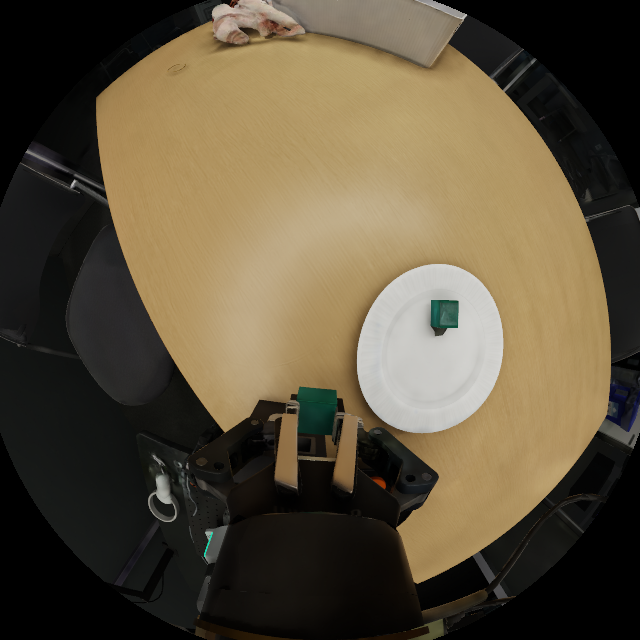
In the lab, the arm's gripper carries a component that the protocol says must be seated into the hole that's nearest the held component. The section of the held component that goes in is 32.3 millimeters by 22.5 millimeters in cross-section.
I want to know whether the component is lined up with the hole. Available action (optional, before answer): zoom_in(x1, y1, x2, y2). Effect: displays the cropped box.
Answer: zoom_in(260, 370, 390, 500)
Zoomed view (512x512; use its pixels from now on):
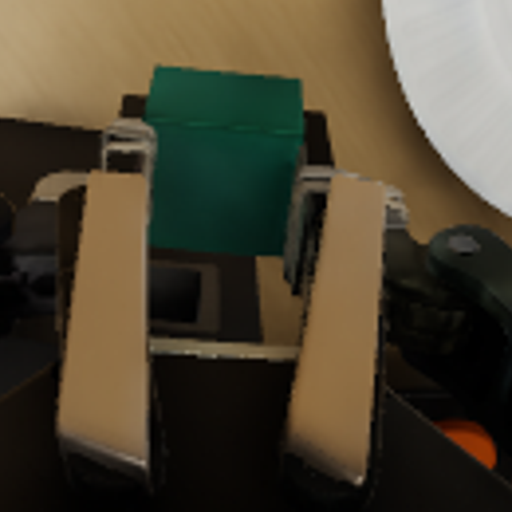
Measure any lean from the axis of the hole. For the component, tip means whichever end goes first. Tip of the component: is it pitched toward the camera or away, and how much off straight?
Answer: Away, 10°
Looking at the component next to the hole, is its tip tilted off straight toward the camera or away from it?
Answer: Its tip is tilted off away from the camera.
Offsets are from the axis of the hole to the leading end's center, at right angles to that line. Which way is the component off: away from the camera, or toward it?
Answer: toward
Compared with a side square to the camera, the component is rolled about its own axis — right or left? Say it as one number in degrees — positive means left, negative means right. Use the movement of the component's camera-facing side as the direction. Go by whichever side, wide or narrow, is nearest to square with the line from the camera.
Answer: 0
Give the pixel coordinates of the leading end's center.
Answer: [213, 221]
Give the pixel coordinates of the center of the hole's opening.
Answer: [132, 289]
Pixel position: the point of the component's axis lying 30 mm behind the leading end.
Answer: [223, 113]
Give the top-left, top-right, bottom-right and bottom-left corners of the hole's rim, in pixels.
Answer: [70, 255], [202, 270], [200, 324], [56, 307]
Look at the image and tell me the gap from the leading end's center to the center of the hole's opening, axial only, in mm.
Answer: 24.0 mm
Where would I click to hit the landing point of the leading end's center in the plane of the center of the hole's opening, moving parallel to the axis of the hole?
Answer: [202, 305]
